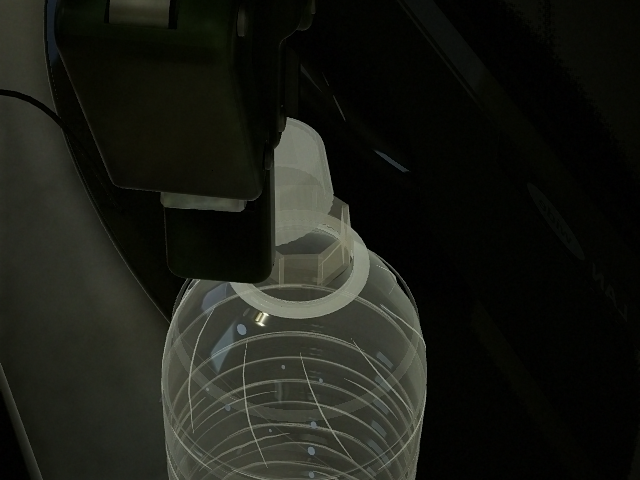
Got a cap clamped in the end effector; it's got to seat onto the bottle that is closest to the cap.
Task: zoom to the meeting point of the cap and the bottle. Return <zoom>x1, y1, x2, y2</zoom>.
<zoom>110, 60, 430, 380</zoom>
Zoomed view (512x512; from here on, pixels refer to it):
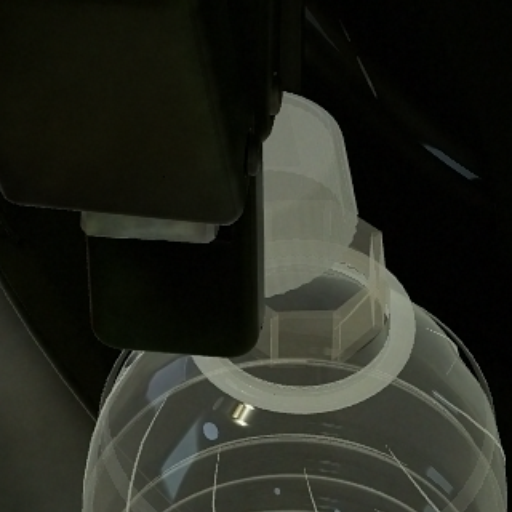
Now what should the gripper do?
Swing the cap's upper end 9° right and 6° closer to the camera, pivoting on its bottom. Shift the cap 7.1 mm right. Then slide it straight on.
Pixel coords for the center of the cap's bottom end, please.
(250, 230)
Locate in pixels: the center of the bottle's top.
(302, 257)
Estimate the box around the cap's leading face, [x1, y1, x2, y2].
[142, 161, 358, 302]
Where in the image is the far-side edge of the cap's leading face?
(253, 162)
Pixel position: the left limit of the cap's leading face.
(142, 241)
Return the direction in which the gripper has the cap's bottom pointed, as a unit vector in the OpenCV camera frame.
[0.13, 0.75, 0.65]
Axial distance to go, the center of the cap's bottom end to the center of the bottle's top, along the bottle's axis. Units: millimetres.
5.0 mm
